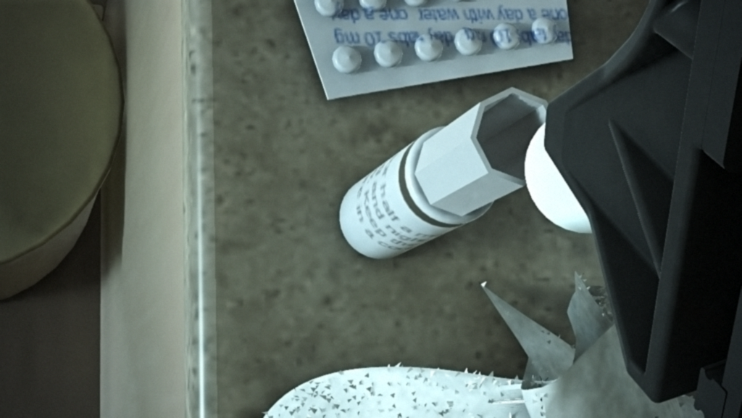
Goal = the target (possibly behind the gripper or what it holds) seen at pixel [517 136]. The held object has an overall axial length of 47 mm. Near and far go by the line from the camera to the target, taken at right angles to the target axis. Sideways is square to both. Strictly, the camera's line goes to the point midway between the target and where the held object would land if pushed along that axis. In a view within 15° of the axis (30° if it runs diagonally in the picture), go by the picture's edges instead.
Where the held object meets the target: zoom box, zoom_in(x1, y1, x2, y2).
zoom_in(400, 20, 730, 350)
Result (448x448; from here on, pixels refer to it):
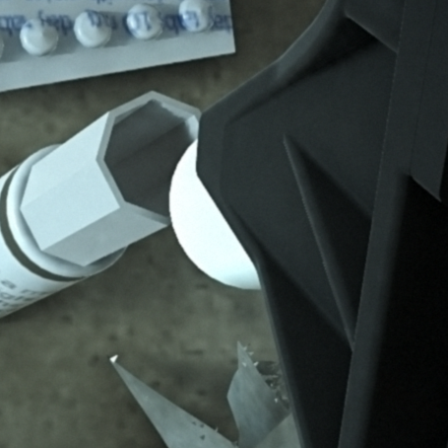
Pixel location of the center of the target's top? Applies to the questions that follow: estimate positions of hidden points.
x=159, y=157
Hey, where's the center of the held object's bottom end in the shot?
x=242, y=208
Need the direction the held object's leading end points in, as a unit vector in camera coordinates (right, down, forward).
[-0.28, 0.15, 0.95]
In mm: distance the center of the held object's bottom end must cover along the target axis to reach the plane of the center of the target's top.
4.3 mm
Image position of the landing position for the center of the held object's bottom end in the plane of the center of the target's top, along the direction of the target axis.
x=231, y=212
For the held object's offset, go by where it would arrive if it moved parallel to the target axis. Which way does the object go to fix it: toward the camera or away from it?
Toward the camera, 7.6 mm.
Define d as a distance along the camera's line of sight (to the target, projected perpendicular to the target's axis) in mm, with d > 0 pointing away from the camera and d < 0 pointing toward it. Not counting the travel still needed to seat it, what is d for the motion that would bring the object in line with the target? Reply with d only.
-7.6
